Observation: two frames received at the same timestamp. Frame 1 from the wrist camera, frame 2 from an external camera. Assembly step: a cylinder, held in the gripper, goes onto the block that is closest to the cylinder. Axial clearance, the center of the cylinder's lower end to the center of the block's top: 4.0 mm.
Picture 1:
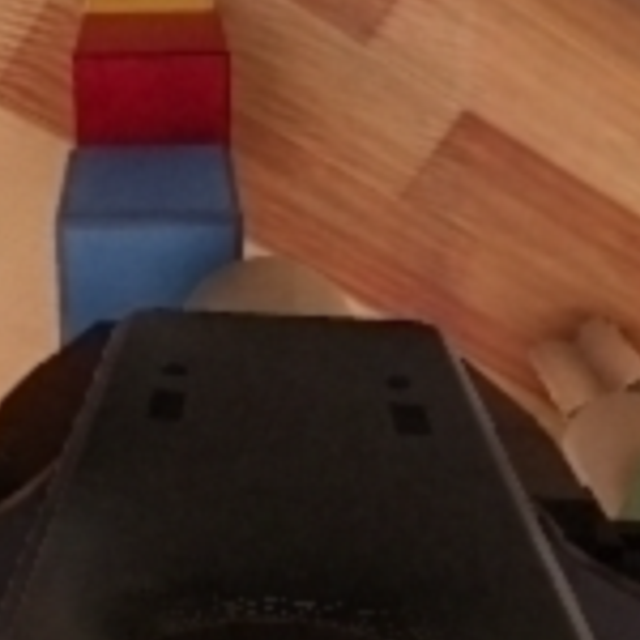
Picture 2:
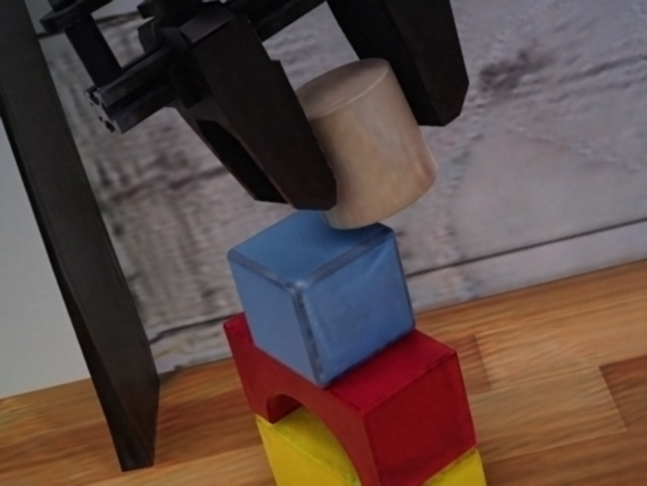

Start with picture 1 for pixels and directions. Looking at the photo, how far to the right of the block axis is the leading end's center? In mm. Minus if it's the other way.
18
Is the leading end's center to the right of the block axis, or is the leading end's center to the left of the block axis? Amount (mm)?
right, 18 mm
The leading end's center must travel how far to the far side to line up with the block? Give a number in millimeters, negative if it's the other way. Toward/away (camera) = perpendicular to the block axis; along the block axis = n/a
-8
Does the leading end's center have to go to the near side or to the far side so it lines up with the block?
near side
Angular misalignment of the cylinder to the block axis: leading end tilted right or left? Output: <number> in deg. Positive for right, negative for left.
5
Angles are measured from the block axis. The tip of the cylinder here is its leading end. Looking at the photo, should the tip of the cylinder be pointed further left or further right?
It should be pointed further left.
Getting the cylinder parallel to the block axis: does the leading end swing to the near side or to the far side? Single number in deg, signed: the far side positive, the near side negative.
-12
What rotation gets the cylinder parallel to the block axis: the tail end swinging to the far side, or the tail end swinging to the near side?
far side
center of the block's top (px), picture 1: (150, 298)
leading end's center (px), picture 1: (267, 343)
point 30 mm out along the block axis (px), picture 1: (151, 426)
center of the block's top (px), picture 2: (308, 238)
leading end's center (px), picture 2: (381, 195)
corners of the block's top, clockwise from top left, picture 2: (222, 250), (321, 193), (395, 226), (292, 289)
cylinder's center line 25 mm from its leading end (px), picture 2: (336, 103)
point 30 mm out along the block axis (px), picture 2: (276, 125)
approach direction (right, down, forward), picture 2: [0.23, 0.84, 0.50]
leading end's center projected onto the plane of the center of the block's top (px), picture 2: (385, 210)
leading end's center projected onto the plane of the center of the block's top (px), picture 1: (264, 328)
